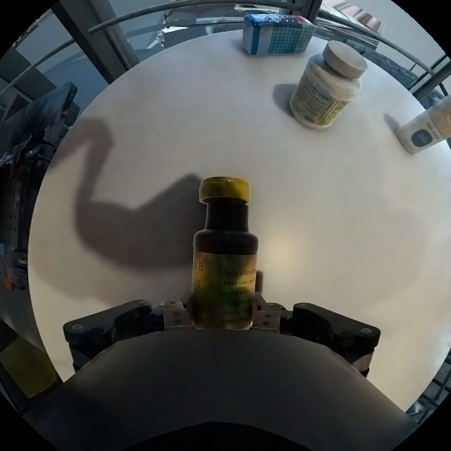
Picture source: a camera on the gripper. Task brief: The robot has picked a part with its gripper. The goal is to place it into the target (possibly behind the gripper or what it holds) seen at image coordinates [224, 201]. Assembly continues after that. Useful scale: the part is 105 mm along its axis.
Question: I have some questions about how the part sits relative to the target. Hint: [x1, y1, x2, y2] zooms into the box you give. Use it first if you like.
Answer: [110, 180, 290, 360]
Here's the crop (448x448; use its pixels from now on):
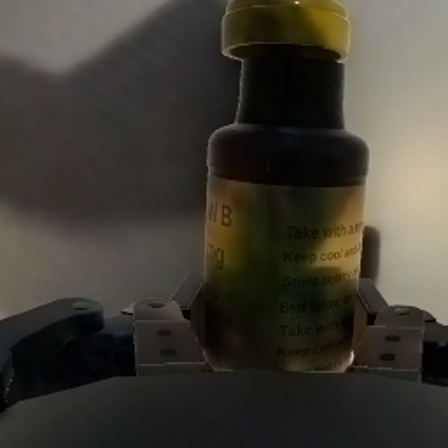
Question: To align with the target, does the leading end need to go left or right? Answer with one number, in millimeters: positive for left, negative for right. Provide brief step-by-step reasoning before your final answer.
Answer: Leading end at (293, 64), target at (284, 55)
Gap along the axis ≈ 3.7 mm
Pushed straight in, it lands at (294, 52)
Its miss has a component of 9.4 px right
Scale that way ≈ 3.17 px/mm
Offset = 9.4 / 3.17 = 3.0 mm
Final answer: 3.0
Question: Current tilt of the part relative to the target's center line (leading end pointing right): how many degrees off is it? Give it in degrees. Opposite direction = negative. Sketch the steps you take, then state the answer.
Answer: Leading end at (293, 64)
50 mm back along its center line: (284, 225)
If it were straight, that would be at (287, 226)
The difference has a component of 2.6 px left
At about 3.24 px/mm, that's 2.6 / 3.24 = 0.8 mm
Its rear end leans asin(0.8 / 50) = 1° that way, so its leading end points right
Final answer: 1
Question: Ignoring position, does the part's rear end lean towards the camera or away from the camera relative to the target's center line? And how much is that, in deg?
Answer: 1 degree away
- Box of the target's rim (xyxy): [228, 43, 341, 64]
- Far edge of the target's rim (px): (284, 64)
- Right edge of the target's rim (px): (341, 57)
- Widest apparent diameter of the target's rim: 113 px
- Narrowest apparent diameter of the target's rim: 21 px
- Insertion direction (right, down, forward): [0.04, -1.00, 0.06]
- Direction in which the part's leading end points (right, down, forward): [0.06, -1.00, 0.04]
